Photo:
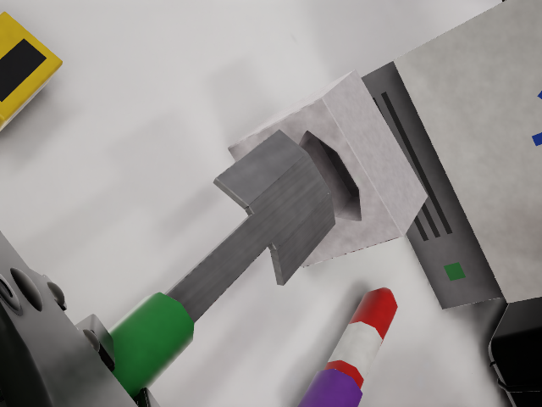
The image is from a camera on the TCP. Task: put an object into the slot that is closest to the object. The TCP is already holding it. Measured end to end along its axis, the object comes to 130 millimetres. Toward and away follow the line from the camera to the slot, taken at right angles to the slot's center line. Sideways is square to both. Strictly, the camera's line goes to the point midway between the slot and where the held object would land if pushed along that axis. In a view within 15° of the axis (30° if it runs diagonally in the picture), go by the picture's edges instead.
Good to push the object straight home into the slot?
No. Move the object 6.7 mm right and 8.4 mm to the far side. Then slide it straight in.
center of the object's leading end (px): (304, 178)
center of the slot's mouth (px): (331, 177)
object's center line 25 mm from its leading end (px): (268, 213)
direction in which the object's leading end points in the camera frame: [0.49, -0.46, 0.74]
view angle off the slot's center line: 36.0 degrees
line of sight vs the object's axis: 38.1 degrees
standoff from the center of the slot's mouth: 22.1 mm
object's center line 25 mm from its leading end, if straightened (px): (269, 214)
